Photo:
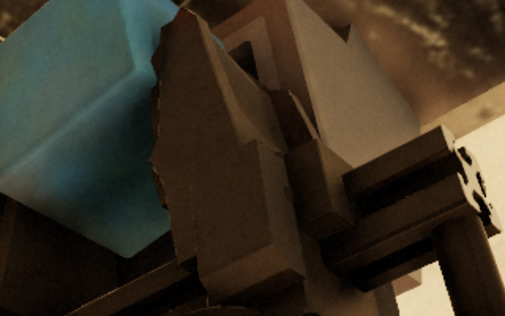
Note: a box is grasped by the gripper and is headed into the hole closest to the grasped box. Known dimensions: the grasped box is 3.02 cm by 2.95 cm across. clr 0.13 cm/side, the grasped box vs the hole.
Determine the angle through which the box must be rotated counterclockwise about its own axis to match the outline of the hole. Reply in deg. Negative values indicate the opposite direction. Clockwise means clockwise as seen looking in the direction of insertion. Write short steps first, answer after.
Across its leading end, its midline runs from [115, 195] to [245, 97]
Matched to the hole, that would run from [114, 186] to [248, 106]
So it's rolled about 8° counterclockwise
Answer: -8

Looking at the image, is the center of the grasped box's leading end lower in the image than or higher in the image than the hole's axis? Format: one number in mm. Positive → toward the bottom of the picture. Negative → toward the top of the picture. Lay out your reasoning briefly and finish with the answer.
Leading end at [178, 148], hole at [188, 150]
Gap along the axis ≈ 2.3 mm
Pushed straight in, it lands at [187, 153]
Its miss has a component of 3.4 px toward the bottom of the picture
Scale that way ≈ 5.77 px/mm
Offset = 3.4 / 5.77 = 0.6 mm
Answer: 0.6

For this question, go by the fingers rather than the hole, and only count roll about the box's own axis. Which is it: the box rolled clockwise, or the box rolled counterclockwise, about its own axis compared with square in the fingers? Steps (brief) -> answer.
Across its leading end, its midline runs from [115, 195] to [245, 97]
Square in the fingers, that would run from [114, 185] to [248, 107]
So it's rolled about 9° counterclockwise
Answer: Counterclockwise

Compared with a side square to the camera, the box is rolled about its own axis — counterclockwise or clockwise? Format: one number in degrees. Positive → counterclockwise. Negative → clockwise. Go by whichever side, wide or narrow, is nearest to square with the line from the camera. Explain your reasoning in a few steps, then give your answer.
Across its leading end, its midline runs from [115, 195] to [245, 97]
Square to the camera, that would run from [129, 222] to [227, 75]
So it's rolled about 29° clockwise
Answer: -29

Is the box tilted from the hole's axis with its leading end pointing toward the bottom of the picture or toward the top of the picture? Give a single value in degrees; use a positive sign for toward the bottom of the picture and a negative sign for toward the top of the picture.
0
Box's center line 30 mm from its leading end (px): [52, 64]
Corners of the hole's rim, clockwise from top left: [114, 123], [250, 38], [281, 184], [123, 269]
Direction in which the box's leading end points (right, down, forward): [0.61, 0.48, 0.63]
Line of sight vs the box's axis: 50°
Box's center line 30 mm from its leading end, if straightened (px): [53, 63]
